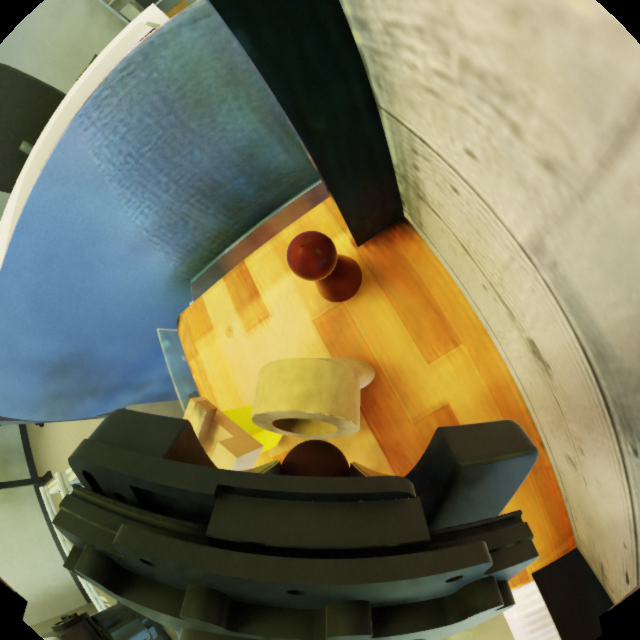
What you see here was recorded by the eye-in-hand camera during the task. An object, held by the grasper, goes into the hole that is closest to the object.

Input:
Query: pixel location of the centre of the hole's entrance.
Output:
[304, 427]
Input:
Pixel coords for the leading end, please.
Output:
[318, 440]
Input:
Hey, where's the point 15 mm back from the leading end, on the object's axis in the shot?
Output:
[316, 466]
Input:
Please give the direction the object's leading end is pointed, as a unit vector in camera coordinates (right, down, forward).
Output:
[0.08, -0.82, 0.57]
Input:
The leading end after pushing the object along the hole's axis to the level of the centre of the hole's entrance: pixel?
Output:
[319, 430]
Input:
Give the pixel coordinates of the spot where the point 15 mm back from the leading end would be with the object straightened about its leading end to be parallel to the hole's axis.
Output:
[316, 466]
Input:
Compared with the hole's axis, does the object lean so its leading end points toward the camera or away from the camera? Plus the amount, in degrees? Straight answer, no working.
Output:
0 deg
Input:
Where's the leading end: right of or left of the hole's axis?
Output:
right
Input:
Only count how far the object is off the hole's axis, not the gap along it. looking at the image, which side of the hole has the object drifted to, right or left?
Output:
right
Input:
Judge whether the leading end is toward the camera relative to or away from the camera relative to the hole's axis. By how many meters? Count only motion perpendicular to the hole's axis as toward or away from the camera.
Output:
Can't tell exactly from this view: probably between 0.004 m toward and 0.007 m away. I'd look again from closer, or from another side.
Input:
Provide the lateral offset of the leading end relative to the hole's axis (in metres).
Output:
0.009
